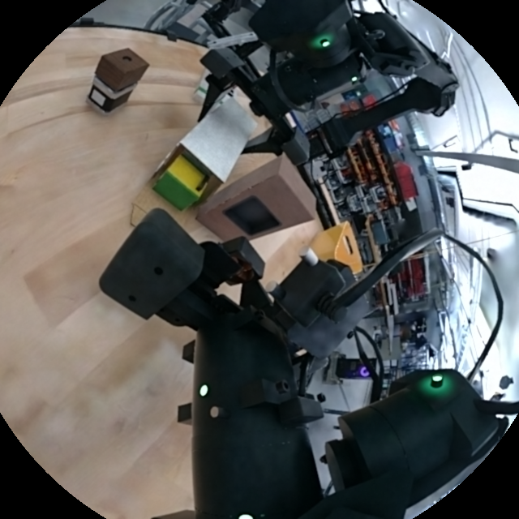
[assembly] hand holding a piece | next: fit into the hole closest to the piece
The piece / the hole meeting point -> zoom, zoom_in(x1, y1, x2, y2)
zoom_in(170, 180, 300, 310)
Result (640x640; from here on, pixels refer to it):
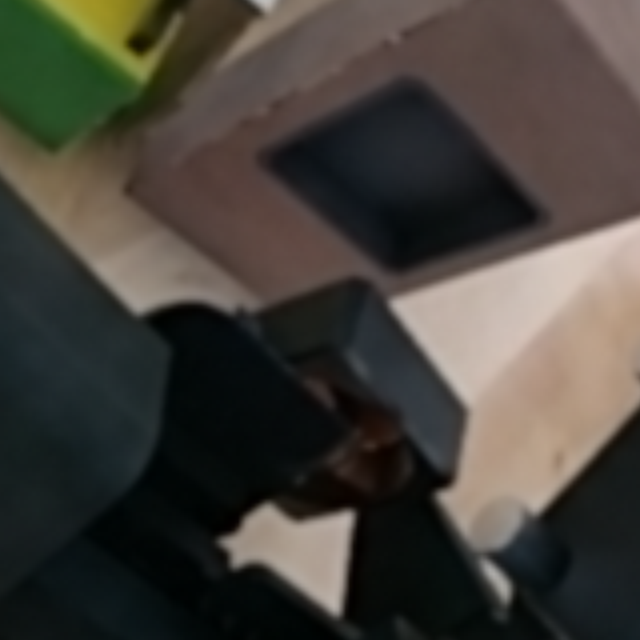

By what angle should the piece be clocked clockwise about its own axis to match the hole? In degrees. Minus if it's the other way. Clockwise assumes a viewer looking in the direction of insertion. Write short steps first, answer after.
Across its leading end, its midline runs from (275, 299) to (391, 436)
Matched to the hole, that would run from (265, 303) to (400, 433)
So it's rolled about 7° clockwise
=> -7

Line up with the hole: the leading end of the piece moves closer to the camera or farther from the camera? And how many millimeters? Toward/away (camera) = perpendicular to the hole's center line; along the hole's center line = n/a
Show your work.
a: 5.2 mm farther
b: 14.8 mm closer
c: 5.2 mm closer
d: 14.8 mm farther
Leading end at (336, 371), hole at (401, 188)
Gap along the axis ≈ 38.1 mm
Pushed straight in, it lands at (379, 226)
Its miss has a component of 43.5 px farther from the camera
Scale that way ≈ 2.93 px/mm
Offset = 43.5 / 2.93 = 14.8 mm
=> b

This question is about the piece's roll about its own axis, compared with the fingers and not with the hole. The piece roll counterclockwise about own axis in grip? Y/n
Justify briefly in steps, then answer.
Across its leading end, its midline runs from (275, 299) to (391, 436)
Square in the fingers, that would run from (262, 305) to (404, 431)
So it's rolled about 10° clockwise
=> No

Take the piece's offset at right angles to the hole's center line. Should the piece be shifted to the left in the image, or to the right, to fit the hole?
It should be shifted to the right.

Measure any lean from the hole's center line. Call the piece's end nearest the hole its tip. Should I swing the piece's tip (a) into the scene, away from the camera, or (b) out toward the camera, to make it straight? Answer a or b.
b

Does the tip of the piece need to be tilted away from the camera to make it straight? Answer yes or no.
no
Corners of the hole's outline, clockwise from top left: (260, 159), (412, 81), (545, 220), (392, 273)
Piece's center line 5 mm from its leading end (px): (330, 389)
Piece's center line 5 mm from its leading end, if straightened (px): (329, 392)
